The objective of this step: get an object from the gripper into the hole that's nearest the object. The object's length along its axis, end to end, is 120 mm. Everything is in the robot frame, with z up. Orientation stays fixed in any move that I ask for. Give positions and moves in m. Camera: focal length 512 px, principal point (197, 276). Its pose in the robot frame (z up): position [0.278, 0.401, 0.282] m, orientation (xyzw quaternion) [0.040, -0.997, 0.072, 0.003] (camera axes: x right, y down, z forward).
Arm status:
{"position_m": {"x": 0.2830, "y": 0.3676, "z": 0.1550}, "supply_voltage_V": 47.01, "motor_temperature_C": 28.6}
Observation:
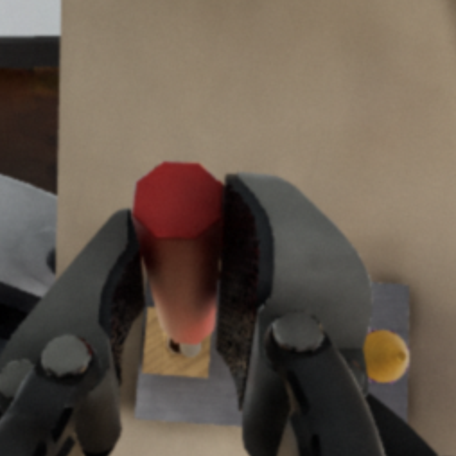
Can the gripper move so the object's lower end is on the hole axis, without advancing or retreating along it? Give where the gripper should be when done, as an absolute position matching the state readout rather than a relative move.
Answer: {"x": 0.2891, "y": 0.3655, "z": 0.1550}
